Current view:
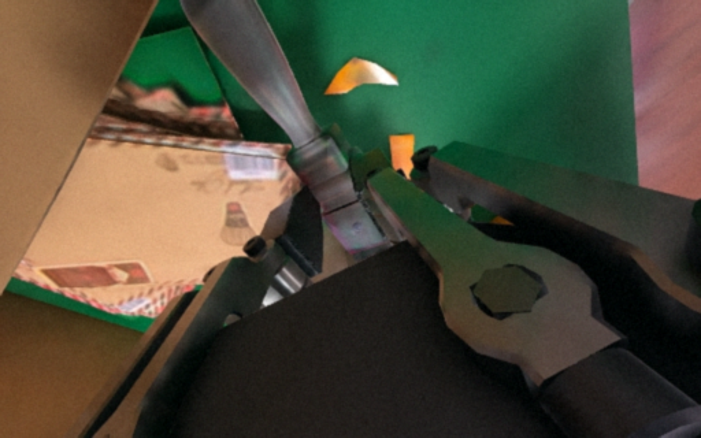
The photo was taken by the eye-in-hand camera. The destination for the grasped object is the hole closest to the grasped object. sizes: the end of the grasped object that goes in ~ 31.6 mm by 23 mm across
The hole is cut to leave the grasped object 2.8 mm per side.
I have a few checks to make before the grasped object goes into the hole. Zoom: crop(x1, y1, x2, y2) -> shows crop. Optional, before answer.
crop(140, 80, 470, 410)
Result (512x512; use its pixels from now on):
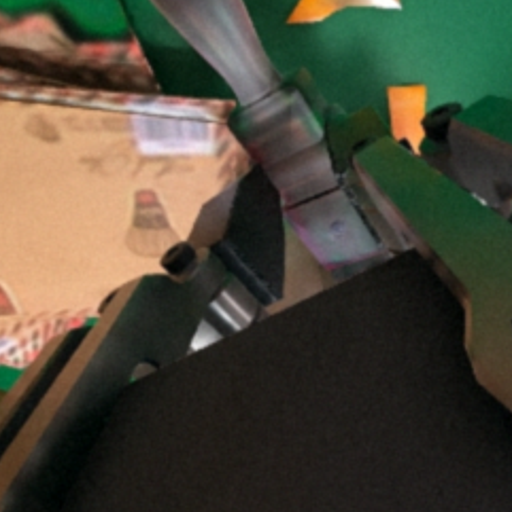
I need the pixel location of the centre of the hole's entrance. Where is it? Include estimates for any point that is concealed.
(368, 236)
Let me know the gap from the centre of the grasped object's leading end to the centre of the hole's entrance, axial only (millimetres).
2
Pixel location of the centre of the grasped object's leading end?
(363, 240)
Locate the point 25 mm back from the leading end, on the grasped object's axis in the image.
(332, 193)
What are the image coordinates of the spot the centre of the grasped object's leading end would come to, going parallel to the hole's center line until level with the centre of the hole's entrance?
(365, 242)
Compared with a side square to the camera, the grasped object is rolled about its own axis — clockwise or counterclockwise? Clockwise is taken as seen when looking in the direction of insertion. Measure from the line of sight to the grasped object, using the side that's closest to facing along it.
clockwise
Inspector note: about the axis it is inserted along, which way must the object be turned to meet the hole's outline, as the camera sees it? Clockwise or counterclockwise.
counterclockwise
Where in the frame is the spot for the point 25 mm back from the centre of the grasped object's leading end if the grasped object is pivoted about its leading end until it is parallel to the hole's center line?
(332, 195)
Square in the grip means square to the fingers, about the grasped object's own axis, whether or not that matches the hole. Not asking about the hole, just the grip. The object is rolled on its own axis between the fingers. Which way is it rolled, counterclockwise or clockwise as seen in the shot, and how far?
Clockwise, 13°
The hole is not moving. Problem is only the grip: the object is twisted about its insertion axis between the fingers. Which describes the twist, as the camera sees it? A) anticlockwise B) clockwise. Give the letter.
B
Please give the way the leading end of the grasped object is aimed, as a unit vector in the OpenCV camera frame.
[0.50, 0.71, 0.50]
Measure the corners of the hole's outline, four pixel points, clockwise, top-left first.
(323, 236), (399, 195), (423, 236), (333, 283)
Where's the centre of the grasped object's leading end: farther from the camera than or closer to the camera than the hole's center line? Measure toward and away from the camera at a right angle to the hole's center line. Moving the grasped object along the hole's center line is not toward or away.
closer
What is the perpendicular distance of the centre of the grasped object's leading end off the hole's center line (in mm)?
3
